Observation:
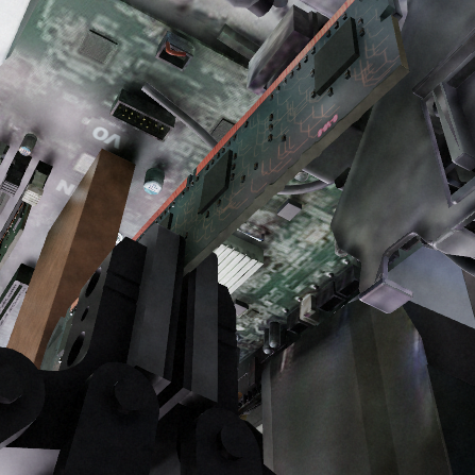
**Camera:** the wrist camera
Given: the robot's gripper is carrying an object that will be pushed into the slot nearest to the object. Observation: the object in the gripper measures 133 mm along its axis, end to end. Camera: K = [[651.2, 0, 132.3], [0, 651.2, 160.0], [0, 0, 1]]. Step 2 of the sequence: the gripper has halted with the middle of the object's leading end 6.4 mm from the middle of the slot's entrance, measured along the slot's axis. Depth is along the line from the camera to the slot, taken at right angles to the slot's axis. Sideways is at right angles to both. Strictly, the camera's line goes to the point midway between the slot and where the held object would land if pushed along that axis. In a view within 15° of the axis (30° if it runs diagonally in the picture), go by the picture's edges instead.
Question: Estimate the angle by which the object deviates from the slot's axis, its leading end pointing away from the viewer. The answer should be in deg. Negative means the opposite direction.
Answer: 1.2

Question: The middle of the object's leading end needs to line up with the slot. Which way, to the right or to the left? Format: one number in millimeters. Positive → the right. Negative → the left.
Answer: 1.8

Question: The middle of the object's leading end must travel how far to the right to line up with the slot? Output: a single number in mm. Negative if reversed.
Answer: 1.8

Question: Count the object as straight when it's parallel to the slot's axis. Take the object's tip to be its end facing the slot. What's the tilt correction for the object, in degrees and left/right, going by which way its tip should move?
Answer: 2.4° right

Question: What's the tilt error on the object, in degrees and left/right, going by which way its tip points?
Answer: 2.4° left

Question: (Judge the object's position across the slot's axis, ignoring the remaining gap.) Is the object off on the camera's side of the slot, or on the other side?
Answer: the other side

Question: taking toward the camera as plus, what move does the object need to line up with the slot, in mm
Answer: +2.0 mm

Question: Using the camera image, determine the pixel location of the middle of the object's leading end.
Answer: (56,354)

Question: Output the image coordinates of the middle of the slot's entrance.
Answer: (48,373)

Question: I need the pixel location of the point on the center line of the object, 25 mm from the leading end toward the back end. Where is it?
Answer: (92,317)

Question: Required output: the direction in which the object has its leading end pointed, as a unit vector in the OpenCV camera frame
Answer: [-0.46, 0.59, 0.66]

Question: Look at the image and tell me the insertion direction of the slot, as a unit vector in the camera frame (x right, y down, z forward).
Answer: [-0.44, 0.63, 0.64]

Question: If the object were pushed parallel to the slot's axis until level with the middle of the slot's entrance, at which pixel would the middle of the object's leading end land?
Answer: (48,364)

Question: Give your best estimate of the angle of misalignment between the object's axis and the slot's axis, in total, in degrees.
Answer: 2.7°
